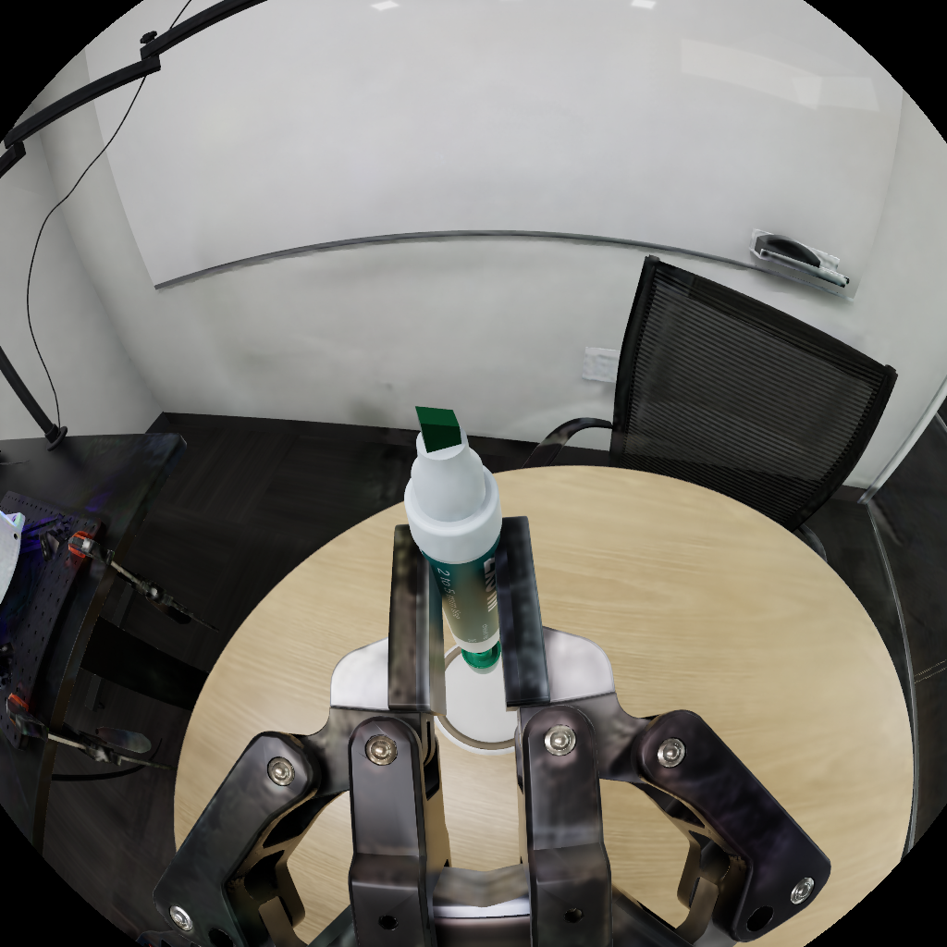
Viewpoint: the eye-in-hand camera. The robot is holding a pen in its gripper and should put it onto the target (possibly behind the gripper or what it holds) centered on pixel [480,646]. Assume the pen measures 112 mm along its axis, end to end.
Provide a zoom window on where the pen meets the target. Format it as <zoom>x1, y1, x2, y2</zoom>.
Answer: <zoom>400, 580, 520, 700</zoom>
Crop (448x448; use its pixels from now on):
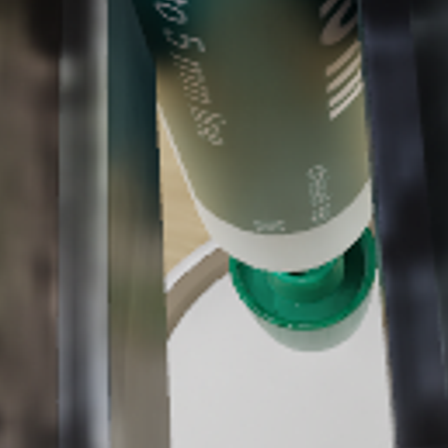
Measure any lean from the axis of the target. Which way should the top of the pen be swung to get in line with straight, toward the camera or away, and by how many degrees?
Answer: Away from the camera, 4°
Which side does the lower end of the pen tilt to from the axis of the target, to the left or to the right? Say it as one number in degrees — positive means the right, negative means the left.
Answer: 0
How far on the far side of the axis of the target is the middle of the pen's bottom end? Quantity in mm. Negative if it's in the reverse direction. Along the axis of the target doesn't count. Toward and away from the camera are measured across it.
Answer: -3
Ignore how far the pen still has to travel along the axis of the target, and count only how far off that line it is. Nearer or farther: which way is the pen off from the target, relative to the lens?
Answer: Nearer
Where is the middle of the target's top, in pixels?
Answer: [301, 249]
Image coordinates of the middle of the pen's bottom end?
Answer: [286, 186]
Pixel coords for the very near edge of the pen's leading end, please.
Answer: [302, 271]
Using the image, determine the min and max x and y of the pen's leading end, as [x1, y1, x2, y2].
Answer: [195, 102, 377, 273]
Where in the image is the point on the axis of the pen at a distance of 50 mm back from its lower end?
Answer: [253, 16]
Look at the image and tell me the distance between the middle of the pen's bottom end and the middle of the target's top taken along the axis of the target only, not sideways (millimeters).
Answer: 36 mm
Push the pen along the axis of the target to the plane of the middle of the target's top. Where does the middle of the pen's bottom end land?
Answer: [303, 273]
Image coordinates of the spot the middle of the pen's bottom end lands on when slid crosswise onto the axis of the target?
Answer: [283, 157]
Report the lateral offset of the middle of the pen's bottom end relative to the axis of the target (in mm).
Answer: 3 mm
